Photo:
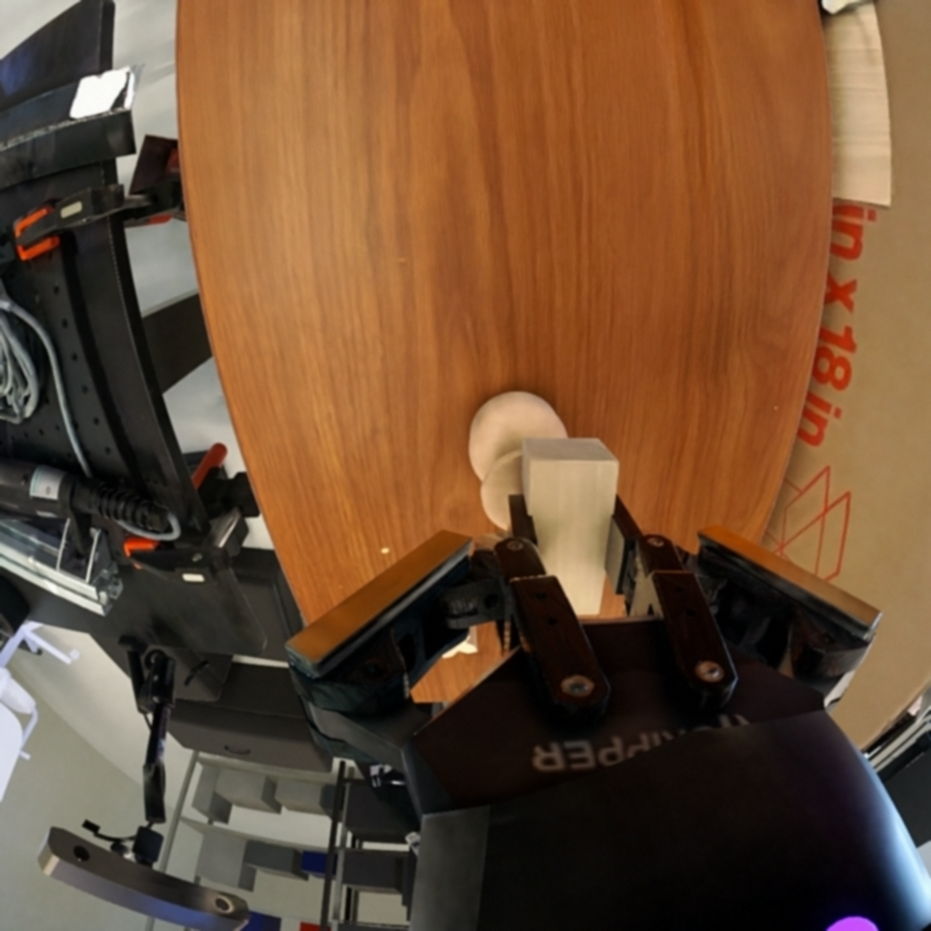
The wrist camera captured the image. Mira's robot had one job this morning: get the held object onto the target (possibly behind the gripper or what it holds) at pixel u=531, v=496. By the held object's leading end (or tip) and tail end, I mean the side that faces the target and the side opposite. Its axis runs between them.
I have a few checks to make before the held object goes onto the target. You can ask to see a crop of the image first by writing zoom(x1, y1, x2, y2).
zoom(430, 360, 710, 640)
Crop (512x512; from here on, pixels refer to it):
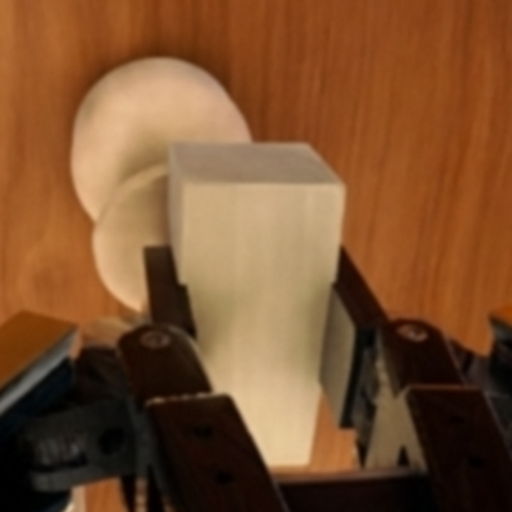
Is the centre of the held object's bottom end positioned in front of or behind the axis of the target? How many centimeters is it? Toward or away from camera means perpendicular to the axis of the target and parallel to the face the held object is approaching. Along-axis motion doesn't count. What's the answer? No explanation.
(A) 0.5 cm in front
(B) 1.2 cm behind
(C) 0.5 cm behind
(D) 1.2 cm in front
C
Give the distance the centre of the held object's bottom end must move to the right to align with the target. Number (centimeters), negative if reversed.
-0.8
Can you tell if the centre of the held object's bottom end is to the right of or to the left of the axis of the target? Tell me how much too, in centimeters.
0.8 cm right
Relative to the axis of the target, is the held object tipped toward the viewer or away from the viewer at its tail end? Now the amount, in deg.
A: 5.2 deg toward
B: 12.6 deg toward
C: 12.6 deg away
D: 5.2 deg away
B
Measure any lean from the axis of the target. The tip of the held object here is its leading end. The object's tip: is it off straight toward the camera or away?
Away, by 12.6°.
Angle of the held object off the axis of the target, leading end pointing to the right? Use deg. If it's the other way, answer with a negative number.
0.3
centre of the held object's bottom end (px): (231, 276)
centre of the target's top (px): (185, 249)
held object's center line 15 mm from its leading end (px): (241, 307)
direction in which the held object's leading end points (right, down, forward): [0.05, -0.32, 0.95]
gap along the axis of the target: 0.8 cm
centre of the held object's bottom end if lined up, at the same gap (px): (190, 270)
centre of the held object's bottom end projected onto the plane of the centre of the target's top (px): (225, 255)
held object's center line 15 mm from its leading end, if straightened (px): (245, 319)
